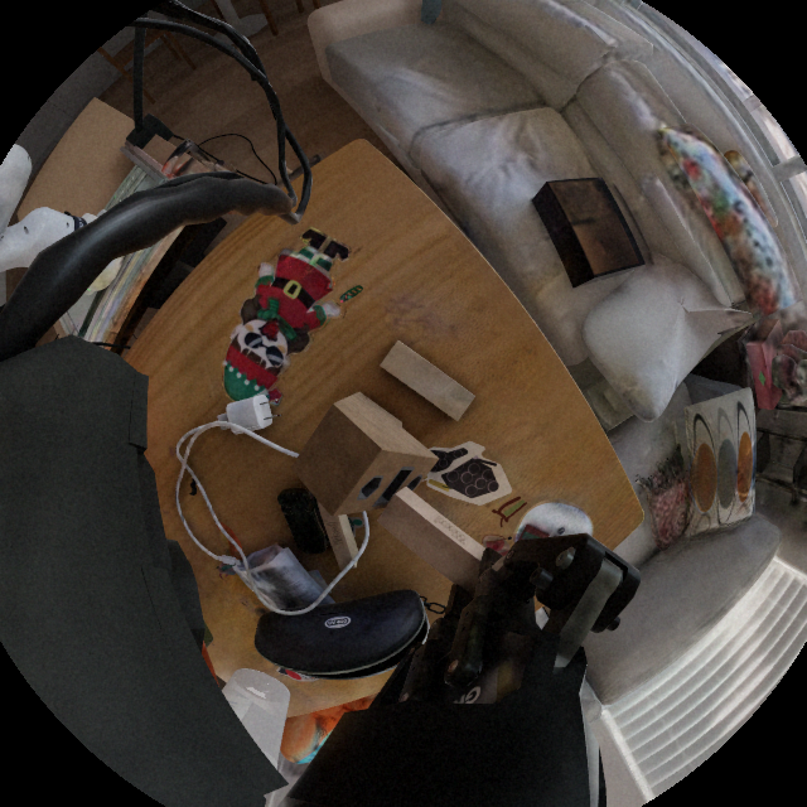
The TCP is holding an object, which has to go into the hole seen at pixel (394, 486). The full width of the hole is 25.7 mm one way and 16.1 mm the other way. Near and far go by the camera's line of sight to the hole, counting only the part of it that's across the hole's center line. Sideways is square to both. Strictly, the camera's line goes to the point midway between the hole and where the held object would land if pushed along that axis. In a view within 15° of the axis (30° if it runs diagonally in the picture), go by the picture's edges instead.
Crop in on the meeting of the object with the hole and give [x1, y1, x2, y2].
[320, 440, 520, 640]
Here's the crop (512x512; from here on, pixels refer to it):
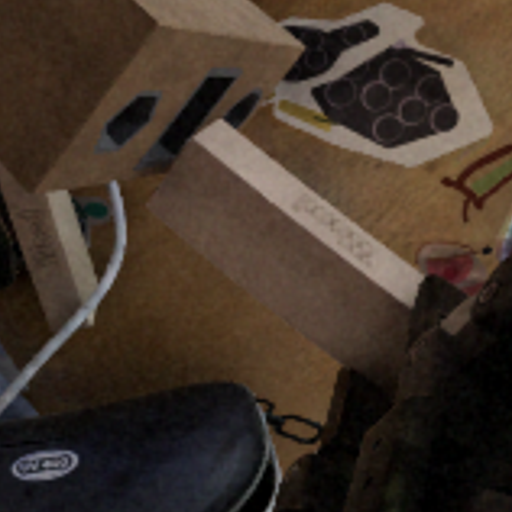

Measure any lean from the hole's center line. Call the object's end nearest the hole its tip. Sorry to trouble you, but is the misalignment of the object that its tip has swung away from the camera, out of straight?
No

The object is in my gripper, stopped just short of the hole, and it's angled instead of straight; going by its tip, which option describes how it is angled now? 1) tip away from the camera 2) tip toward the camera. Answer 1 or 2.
2

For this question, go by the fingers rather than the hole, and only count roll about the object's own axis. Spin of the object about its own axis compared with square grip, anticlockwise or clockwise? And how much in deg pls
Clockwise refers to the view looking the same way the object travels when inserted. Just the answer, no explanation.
11.9° anticlockwise

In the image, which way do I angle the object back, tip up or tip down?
Tip up

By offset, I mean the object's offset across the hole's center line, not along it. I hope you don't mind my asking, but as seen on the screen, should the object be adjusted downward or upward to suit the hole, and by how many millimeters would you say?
Upward, 8.7 mm

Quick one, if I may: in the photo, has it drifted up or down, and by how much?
Down, 8.7 mm

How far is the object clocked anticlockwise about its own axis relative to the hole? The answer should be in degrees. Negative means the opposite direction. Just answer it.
14.6

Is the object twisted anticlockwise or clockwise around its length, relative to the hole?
Anticlockwise

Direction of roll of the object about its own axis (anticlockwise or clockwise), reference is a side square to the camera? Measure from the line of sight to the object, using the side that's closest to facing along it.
Anticlockwise

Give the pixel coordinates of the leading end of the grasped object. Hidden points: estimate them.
(182, 162)

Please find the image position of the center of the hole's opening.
(190, 119)

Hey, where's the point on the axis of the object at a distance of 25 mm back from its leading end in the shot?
(264, 229)

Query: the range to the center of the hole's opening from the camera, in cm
19.4 cm

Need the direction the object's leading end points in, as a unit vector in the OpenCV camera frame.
[-0.76, -0.56, 0.33]

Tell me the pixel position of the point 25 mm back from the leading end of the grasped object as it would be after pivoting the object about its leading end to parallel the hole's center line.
(258, 233)
